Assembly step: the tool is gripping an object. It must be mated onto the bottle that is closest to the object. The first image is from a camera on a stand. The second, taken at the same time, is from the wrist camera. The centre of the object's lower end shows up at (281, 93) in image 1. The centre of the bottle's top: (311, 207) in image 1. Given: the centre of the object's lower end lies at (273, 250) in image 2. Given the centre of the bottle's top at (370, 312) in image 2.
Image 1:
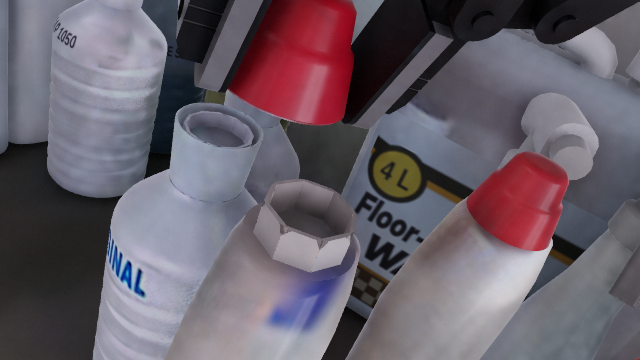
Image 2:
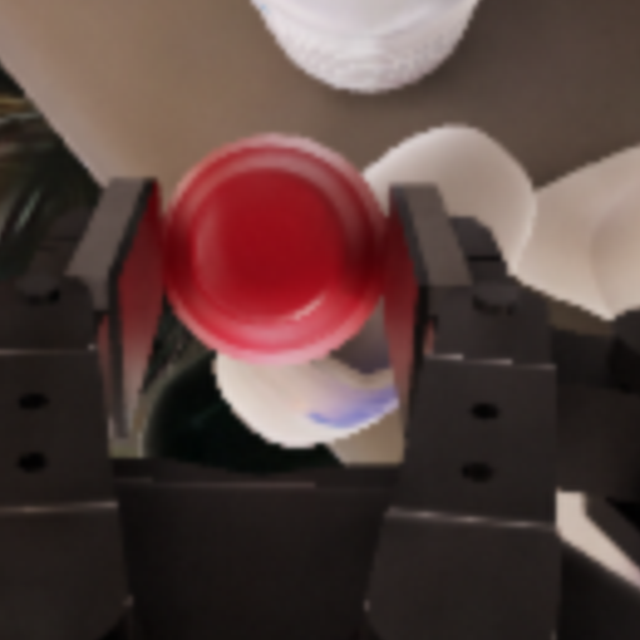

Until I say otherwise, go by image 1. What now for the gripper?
Swing the object's back end 4° closer to the camera, pivoting on its leading end. Move the object 18.3 mm right and 4.7 mm closer to the camera. Then guide it straight on.
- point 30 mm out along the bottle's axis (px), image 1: (347, 117)
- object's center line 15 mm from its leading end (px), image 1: (300, 39)
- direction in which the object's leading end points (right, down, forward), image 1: [-0.36, 0.82, 0.45]
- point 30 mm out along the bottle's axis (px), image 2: (369, 331)
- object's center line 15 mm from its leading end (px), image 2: (270, 248)
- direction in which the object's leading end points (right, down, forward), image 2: [0.01, 0.15, 0.99]
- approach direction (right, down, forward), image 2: [0.07, 0.10, 0.99]
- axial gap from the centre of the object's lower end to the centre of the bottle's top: 27.8 mm
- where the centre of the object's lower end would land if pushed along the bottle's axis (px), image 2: (288, 244)
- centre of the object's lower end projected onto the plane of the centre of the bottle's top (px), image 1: (254, 177)
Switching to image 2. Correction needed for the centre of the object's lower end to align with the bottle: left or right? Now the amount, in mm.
14.5 mm right
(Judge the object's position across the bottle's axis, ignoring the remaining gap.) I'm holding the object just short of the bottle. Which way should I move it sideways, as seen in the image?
Right.
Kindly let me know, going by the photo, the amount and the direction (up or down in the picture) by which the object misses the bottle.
Up, 12.1 mm
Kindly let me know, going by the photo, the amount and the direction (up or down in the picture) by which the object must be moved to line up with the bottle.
Down, 12.1 mm
